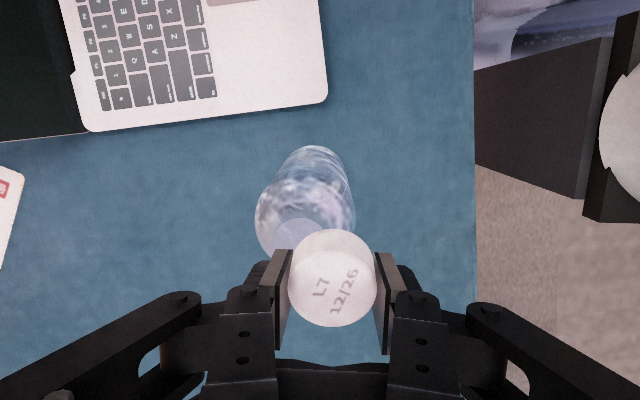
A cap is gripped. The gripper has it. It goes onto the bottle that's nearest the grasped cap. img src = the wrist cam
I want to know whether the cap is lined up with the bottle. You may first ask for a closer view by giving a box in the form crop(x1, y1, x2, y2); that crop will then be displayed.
crop(230, 170, 400, 340)
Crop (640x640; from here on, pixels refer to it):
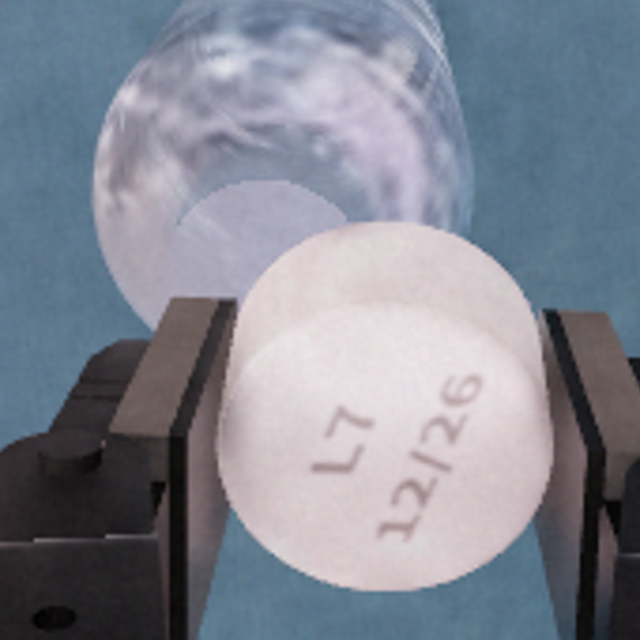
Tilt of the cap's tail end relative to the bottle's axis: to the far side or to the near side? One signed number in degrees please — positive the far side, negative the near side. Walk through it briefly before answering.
If it were straight, the cap would be seen about 23° from end-on
It's seen about 31° from end-on
Its tail end leans 31 - 23 = 8° to the far side, so its leading end points to the near side
Answer: 8
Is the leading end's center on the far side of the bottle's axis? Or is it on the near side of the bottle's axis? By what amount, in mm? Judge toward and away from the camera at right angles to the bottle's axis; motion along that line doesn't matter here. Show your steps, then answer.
Leading end at (385, 359), bottle at (266, 279)
Gap along the axis ≈ 32.3 mm
Pushed straight on, it lands at (380, 259)
Its miss has a component of 27.7 px to the near side
Scale that way ≈ 7.54 px/mm
Offset = 27.7 / 7.54 = 3.7 mm
Answer: 3.7 mm to the near side
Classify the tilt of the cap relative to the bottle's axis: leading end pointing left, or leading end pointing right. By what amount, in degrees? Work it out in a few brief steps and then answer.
Leading end at (385, 359)
10 mm back along its center line: (385, 412)
If it were straight, that would be at (387, 399)
The difference has a component of 1.1 px left
At about 10.24 px/mm, that's 1.1 / 10.24 = 0.1 mm
Its tail end leans asin(0.1 / 10) = 1° that way, so its leading end points right
Answer: 1° right
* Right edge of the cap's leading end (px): (540, 371)
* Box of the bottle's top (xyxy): [164, 182, 367, 374]
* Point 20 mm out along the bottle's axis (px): (255, 339)
